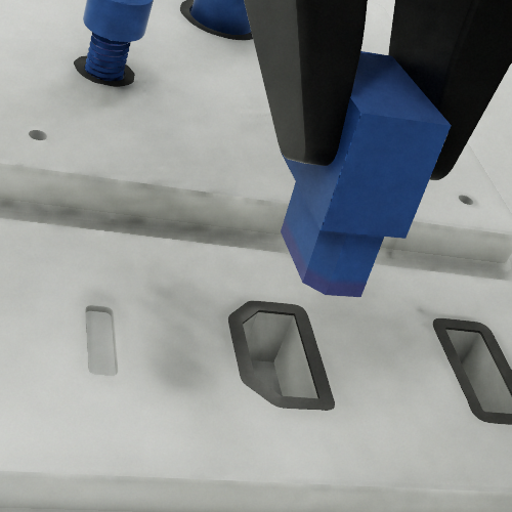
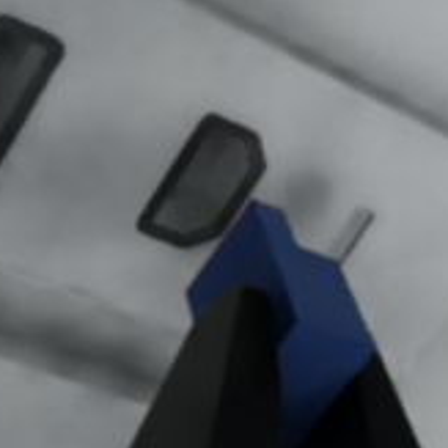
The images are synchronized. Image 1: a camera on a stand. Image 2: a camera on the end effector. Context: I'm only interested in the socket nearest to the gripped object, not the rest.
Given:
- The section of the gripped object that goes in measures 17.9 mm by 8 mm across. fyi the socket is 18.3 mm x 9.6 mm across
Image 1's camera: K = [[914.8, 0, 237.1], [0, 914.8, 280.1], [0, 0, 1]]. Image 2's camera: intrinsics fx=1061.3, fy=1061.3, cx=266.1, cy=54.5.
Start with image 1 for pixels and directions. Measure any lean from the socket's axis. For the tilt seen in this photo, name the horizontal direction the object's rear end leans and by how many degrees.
Left, 4°
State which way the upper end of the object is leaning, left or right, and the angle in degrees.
Left, 4 degrees
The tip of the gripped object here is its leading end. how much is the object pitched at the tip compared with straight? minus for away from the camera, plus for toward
+4°
